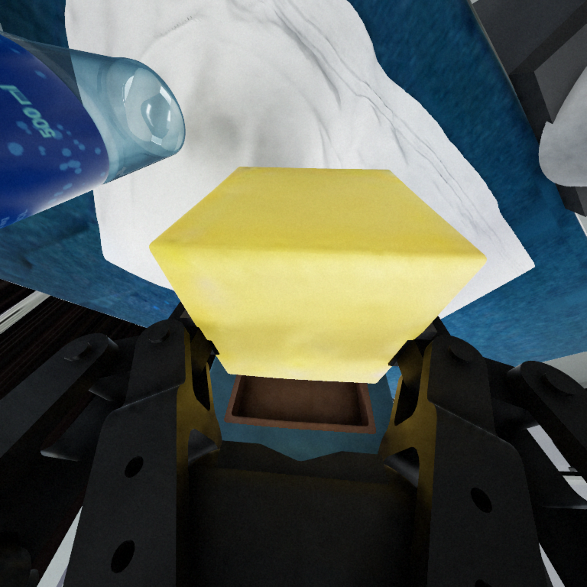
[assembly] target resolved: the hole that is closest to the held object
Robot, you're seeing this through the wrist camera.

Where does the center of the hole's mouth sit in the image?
x=301, y=356
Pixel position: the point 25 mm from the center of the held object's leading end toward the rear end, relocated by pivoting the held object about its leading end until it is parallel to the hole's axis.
x=304, y=290
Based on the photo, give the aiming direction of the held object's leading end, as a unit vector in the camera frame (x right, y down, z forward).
[0.00, 0.70, 0.71]
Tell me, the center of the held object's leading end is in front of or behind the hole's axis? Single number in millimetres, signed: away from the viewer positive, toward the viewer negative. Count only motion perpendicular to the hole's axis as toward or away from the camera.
7.6
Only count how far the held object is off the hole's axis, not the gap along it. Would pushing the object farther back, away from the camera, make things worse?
Yes
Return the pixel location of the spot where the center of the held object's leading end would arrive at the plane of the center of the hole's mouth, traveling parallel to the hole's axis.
x=301, y=346
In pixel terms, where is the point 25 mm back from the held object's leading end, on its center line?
x=305, y=290
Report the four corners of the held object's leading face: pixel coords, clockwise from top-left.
x=257, y=278, x=353, y=283, x=377, y=386, x=227, y=375
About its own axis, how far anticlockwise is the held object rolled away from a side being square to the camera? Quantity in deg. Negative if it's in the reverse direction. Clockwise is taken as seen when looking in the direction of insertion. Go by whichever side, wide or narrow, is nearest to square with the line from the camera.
0.8
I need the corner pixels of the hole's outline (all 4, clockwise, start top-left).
x=258, y=311, x=350, y=316, x=369, y=428, x=230, y=416
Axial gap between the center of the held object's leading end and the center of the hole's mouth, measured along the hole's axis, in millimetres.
31.4 mm
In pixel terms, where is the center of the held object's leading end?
x=303, y=320
